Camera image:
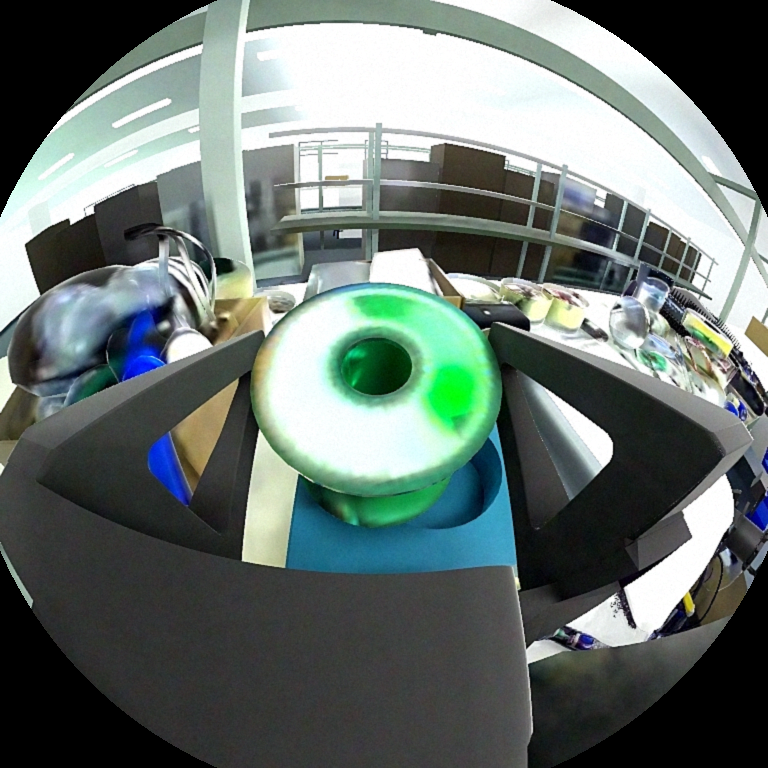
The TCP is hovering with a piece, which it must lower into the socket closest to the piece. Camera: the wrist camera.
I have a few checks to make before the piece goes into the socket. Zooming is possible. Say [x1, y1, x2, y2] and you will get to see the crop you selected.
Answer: [190, 190, 580, 580]
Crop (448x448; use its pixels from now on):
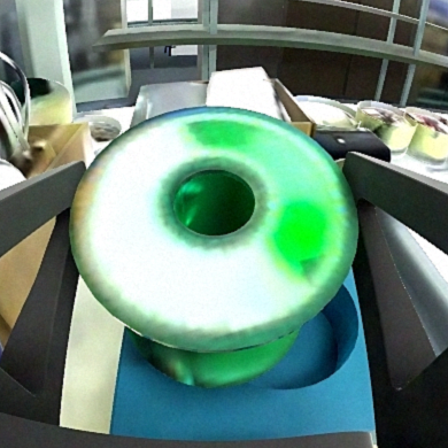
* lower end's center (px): (213, 296)
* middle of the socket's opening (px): (279, 310)
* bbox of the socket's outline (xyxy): [194, 250, 358, 389]
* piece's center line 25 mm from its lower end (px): (213, 274)
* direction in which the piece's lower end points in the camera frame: [-0.03, 0.54, 0.84]
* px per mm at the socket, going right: 2.1
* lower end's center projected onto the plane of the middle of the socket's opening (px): (212, 312)
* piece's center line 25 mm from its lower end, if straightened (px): (214, 258)
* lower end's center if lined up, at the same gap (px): (283, 294)

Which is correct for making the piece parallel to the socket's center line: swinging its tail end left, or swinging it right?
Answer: left

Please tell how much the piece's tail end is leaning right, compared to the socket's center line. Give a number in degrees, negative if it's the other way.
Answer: 3

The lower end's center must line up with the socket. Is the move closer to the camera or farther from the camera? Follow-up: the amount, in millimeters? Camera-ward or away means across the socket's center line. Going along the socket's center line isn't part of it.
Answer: 7.2 mm farther

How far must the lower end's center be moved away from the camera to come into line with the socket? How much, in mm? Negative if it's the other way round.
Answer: 7.2

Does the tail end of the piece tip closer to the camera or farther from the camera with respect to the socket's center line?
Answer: closer
